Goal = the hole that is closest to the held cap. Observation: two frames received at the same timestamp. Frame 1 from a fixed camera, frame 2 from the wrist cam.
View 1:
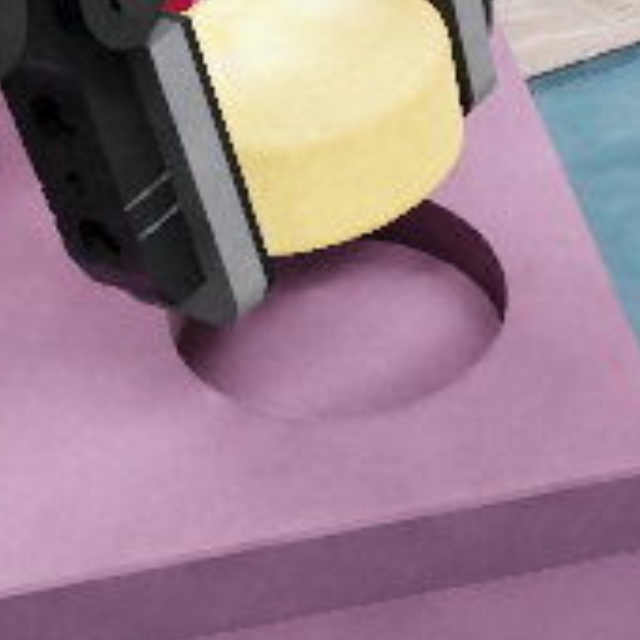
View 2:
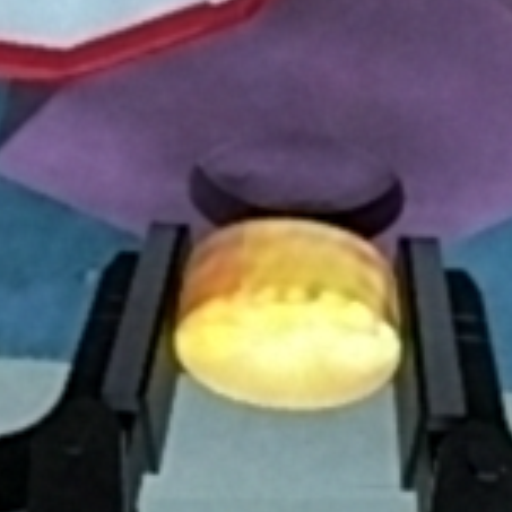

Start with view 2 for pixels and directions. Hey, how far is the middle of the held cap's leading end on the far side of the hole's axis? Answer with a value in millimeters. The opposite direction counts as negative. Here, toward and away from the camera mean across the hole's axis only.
-3.2

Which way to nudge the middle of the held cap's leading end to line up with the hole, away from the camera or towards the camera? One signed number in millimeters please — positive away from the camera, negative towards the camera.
+3.2

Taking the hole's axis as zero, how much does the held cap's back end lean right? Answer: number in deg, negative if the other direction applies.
+1

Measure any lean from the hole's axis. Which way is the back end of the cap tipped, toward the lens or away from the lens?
Toward the lens

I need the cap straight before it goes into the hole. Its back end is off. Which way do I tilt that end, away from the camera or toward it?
Away from the camera.
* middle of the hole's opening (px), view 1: (336, 296)
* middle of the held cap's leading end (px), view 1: (307, 169)
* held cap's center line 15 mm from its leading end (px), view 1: (283, 63)
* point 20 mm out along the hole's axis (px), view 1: (328, 177)
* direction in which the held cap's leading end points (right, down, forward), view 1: [0.17, 0.72, 0.67]
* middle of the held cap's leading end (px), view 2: (288, 280)
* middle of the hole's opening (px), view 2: (295, 198)
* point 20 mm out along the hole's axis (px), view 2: (289, 288)
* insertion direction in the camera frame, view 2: [0.07, -0.79, 0.61]
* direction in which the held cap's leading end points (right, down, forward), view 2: [0.06, -0.67, 0.74]
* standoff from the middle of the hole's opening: 19.9 mm
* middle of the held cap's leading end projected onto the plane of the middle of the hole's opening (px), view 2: (295, 190)
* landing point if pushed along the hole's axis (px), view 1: (316, 287)
